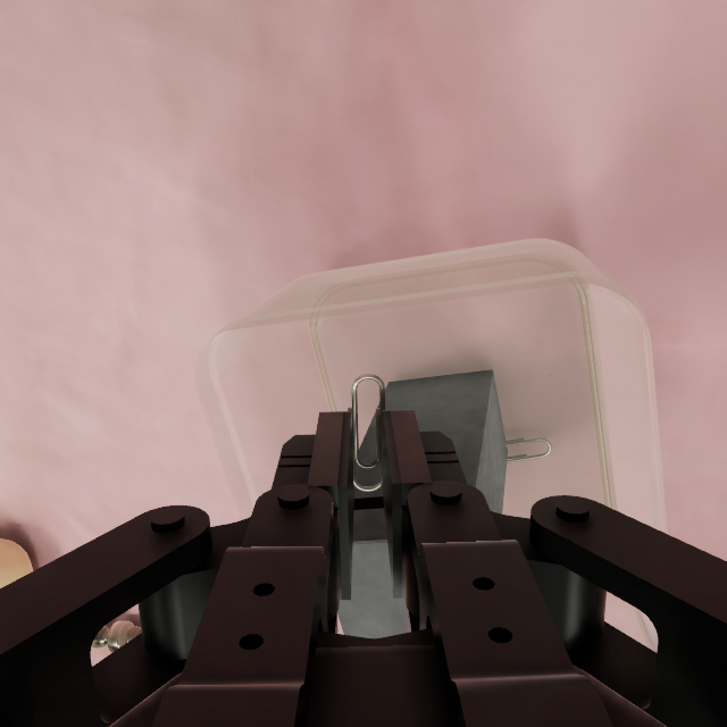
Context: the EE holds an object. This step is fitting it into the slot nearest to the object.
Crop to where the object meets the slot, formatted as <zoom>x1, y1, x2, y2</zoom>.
<zoom>260, 340, 480, 560</zoom>
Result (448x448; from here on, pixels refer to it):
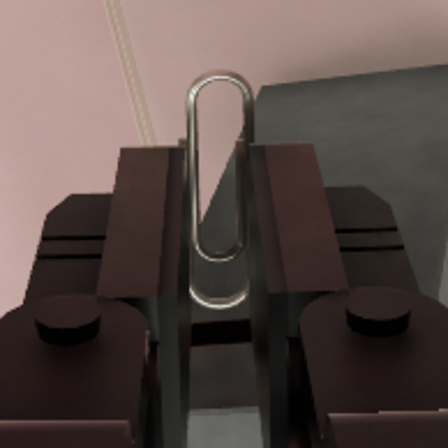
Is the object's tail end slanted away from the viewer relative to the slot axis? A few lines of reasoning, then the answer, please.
If it were straight, the object would be seen about 59° from end-on
It's seen about 57° from end-on
Its tail end leans 59 - 57 = 2° toward the viewer, so its leading end points away from the viewer
Answer: no
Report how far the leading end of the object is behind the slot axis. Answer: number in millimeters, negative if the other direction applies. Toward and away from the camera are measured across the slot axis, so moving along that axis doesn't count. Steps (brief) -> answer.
Leading end at (220, 308), slot at (232, 331)
Gap along the axis ≈ 6.4 mm
Pushed straight in, it lands at (233, 357)
Its miss has a component of 25.2 px toward the viewer
Scale that way ≈ 4.82 px/mm
Offset = 25.2 / 4.82 = 5.2 mm
Answer: -5.2
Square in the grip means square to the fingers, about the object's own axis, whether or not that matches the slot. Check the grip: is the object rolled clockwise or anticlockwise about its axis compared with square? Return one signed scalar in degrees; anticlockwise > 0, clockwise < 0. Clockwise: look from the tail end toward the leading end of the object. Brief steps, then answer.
Across its leading end, its midline runs from (192, 309) to (248, 307)
Square in the fingers, that would run from (192, 309) to (248, 308)
So it's rolled about 2° anticlockwise
Answer: 2
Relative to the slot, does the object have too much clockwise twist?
No.
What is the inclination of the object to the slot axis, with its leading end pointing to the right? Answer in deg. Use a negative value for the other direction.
-11
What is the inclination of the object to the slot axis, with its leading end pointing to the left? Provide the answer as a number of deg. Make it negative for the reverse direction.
11
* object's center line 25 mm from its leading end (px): (215, 101)
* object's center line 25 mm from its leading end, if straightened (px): (166, 104)
